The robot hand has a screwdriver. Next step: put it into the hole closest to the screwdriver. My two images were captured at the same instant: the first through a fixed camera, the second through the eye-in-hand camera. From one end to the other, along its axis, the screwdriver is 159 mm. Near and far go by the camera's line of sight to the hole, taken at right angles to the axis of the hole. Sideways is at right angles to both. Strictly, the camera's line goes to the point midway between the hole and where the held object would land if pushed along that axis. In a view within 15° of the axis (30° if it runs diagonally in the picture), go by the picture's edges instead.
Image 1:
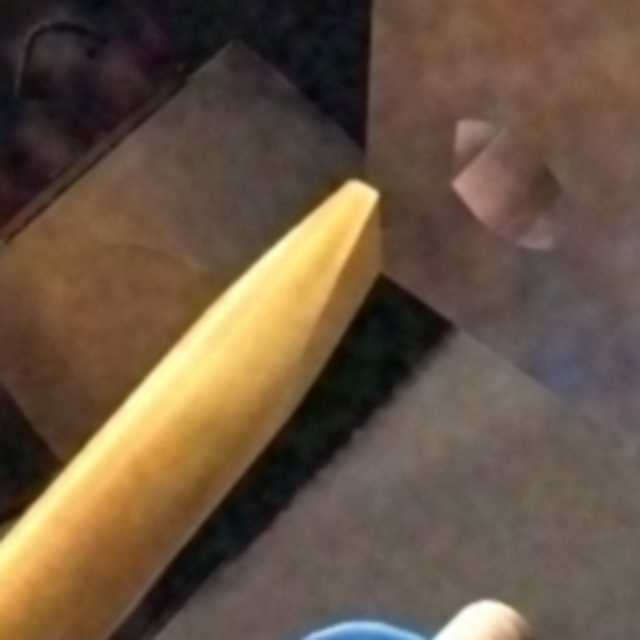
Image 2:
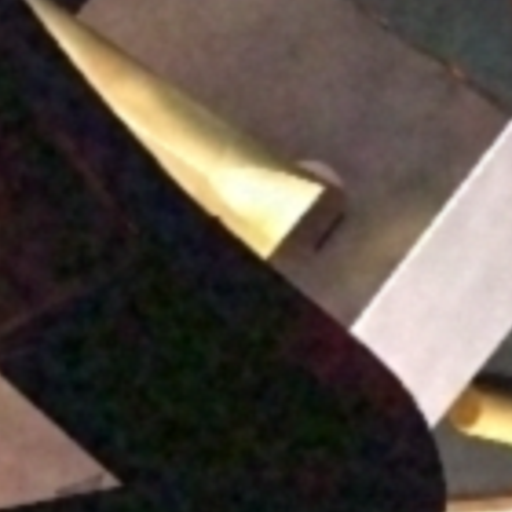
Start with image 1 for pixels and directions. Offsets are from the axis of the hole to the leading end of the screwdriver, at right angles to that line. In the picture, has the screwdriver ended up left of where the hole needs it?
Yes

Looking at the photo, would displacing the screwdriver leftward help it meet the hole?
No

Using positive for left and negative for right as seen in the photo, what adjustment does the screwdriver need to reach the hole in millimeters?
-6.5 mm

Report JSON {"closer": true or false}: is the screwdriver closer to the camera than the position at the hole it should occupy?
{"closer": false}

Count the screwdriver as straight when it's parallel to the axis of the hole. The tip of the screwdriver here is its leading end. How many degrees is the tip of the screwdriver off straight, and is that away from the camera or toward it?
4°, toward the camera

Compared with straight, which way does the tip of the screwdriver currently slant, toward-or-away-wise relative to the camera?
Toward the camera

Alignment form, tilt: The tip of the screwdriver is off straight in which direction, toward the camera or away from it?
The tip is off straight by 4° toward the camera.

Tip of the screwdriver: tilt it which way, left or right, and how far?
4° to the right

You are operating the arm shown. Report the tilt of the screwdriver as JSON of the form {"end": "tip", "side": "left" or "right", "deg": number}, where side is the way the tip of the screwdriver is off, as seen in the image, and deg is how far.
{"end": "tip", "side": "left", "deg": 4}

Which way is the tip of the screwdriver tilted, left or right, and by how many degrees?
Left, 4 degrees
